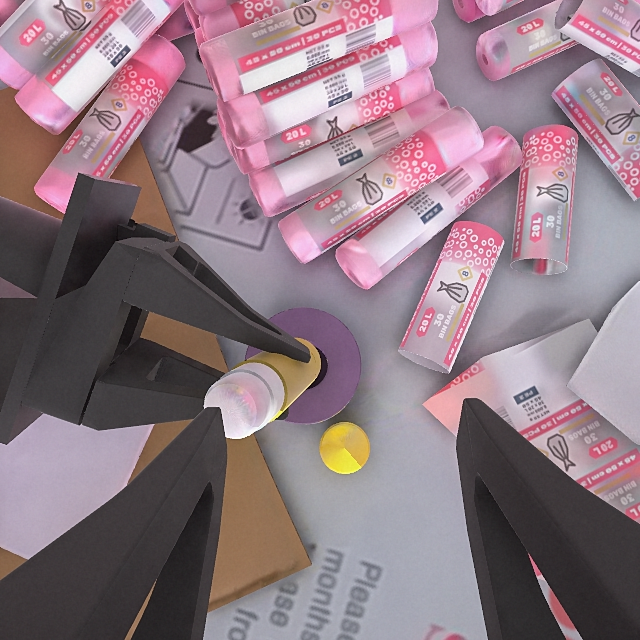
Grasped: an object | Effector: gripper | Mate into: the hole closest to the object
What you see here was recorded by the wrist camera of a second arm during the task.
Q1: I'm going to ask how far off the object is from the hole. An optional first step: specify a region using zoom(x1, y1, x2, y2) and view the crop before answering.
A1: zoom(200, 240, 380, 420)
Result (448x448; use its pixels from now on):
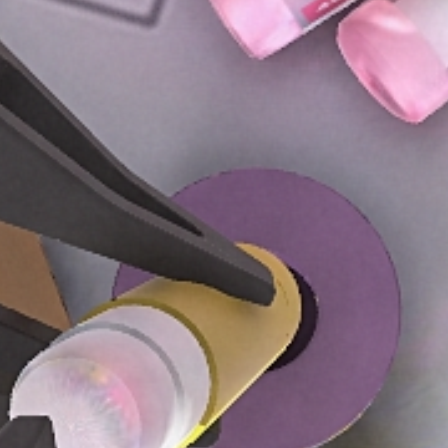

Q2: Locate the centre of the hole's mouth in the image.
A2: (255, 310)

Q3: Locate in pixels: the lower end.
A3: (240, 304)

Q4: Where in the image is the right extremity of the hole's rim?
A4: (318, 309)

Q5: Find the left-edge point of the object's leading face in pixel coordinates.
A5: (179, 302)

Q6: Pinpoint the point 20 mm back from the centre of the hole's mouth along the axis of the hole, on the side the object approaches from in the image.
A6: (249, 299)

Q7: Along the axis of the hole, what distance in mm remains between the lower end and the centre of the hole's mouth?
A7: Can't tell exactly from nearly end-on: roughly 0 to 23 mm. A look from the side would settle it.

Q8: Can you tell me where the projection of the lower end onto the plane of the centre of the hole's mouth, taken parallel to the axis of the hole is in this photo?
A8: (246, 314)

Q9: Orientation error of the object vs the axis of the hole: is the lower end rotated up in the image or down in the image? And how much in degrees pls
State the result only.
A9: 16° up

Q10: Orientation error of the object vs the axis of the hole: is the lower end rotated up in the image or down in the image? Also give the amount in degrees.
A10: 16° up

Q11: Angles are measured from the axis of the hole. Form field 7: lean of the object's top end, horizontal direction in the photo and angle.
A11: Left, 9°
